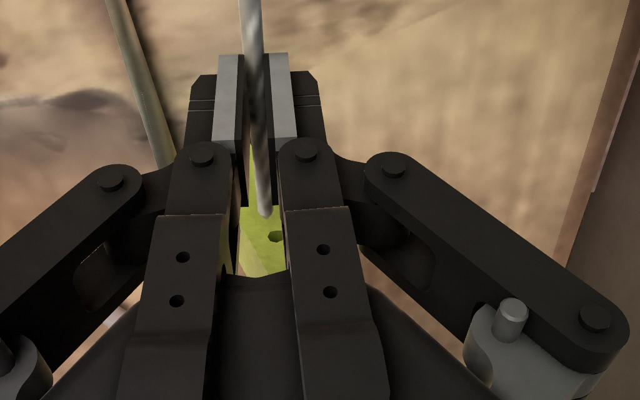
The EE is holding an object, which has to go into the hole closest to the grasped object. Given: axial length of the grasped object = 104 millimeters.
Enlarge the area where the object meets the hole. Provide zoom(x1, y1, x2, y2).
zoom(210, 160, 340, 290)
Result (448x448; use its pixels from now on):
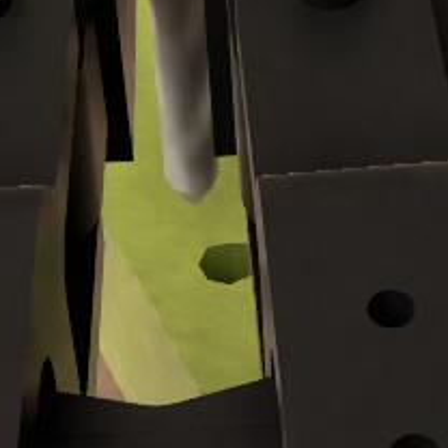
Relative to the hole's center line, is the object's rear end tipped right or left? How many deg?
Right, 5°
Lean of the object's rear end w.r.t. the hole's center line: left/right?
Right
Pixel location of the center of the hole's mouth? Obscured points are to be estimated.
(229, 261)
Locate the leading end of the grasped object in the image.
(194, 197)
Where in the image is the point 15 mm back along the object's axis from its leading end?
(185, 82)
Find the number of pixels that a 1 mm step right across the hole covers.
10.1
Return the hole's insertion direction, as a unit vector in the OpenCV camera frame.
[0.08, 0.71, 0.70]
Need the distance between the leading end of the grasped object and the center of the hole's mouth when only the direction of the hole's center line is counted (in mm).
9.5 mm
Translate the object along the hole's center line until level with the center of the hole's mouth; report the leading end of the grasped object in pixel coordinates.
(207, 263)
